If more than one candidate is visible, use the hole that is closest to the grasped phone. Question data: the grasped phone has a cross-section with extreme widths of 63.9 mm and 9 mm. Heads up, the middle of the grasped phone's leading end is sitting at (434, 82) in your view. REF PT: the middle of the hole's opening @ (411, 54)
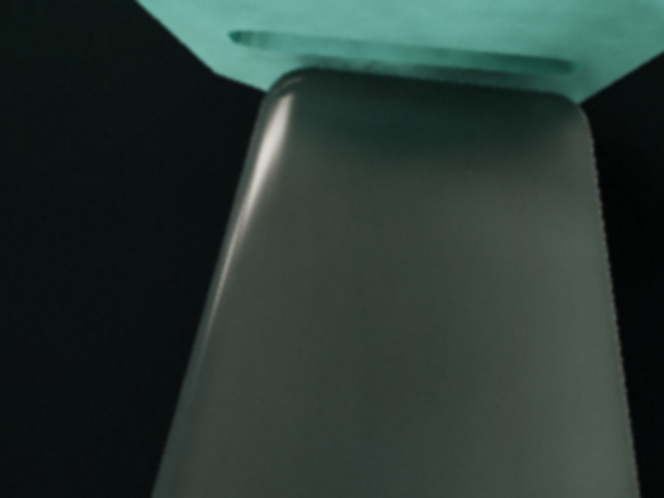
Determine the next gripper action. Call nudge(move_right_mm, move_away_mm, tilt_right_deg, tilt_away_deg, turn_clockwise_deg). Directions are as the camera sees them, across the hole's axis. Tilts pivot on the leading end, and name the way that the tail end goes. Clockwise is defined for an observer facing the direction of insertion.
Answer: nudge(-5.0, -10.3, 0, 8, -1)
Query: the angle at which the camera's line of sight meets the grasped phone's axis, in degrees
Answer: 65.9
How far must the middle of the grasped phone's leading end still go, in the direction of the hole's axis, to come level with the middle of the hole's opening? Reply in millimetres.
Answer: 2 mm
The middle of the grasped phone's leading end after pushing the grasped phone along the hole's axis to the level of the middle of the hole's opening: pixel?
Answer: (435, 72)
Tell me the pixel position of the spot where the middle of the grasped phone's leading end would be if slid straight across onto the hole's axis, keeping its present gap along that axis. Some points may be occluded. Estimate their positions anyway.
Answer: (410, 64)
